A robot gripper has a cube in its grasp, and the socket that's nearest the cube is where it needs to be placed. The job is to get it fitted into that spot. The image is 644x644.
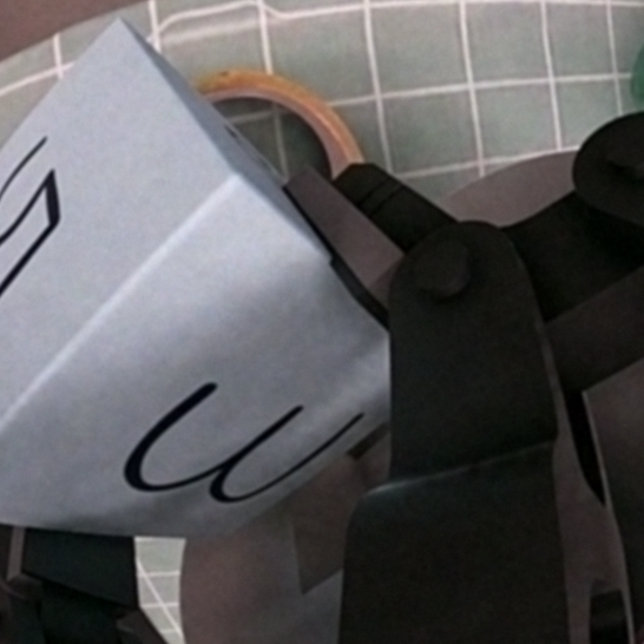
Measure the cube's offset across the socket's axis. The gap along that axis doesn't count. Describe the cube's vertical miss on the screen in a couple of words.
Too far down

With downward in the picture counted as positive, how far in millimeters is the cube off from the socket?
+9.9 mm

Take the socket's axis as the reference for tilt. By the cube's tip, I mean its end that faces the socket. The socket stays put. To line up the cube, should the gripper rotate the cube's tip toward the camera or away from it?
Rotate the tip 34° toward the camera.

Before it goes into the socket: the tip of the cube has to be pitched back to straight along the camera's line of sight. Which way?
Toward the lens

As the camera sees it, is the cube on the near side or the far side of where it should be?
the far side

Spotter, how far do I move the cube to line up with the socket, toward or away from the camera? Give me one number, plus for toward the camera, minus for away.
+18.7 mm

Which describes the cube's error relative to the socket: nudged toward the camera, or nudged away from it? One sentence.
It's nudged away from the camera.

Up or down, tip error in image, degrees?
Up 6°
